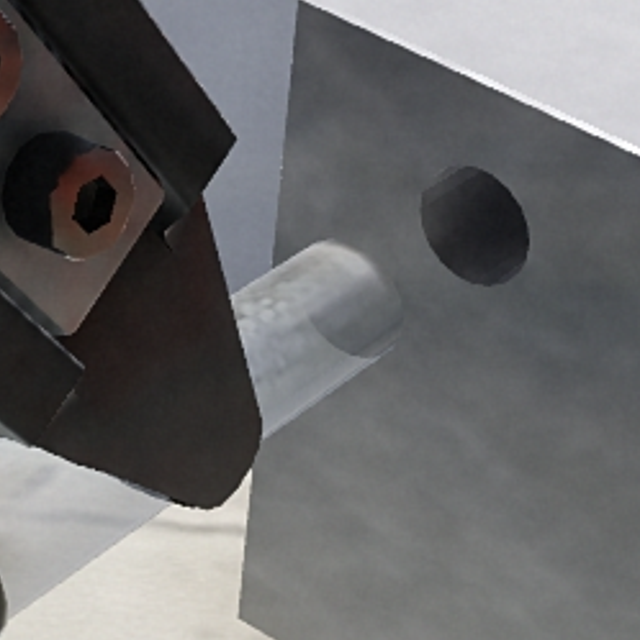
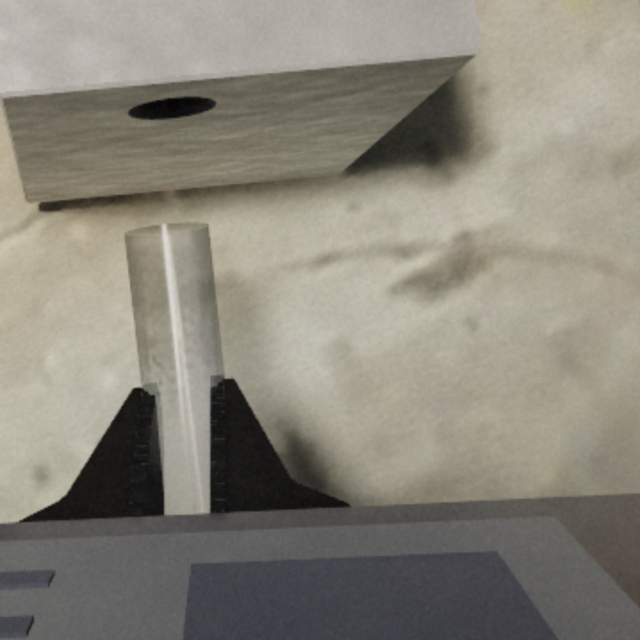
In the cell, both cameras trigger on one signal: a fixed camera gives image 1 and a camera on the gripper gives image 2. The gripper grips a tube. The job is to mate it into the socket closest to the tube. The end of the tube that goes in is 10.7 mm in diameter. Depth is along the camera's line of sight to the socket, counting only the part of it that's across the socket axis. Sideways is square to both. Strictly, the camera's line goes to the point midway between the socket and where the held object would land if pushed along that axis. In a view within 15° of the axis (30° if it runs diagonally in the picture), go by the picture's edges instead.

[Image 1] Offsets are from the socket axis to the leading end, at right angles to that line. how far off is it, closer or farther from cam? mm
farther, 2.9 mm

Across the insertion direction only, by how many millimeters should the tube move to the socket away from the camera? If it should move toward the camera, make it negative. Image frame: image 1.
-2.9 mm
